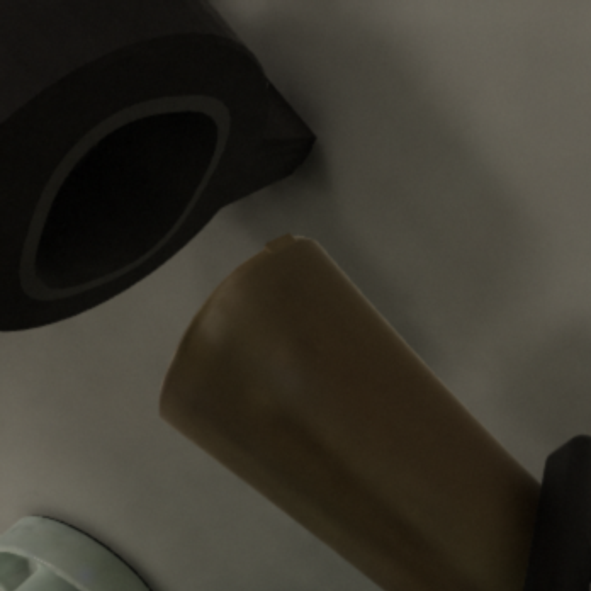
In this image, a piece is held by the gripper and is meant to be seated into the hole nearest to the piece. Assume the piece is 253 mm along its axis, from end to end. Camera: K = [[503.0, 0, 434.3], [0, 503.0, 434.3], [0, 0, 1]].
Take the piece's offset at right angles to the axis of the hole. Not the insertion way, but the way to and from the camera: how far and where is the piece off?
15.7 mm too close to the camera
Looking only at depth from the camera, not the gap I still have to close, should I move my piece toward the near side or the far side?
Toward the far side.
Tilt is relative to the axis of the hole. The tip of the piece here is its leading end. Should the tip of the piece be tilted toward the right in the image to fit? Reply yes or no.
yes
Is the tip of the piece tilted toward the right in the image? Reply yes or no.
no
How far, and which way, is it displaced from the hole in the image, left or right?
1.9 mm left
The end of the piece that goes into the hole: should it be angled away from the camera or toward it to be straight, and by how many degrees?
Toward the camera, 6°
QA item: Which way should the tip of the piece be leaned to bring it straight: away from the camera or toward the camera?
The tip should be leaned 6° toward the camera.
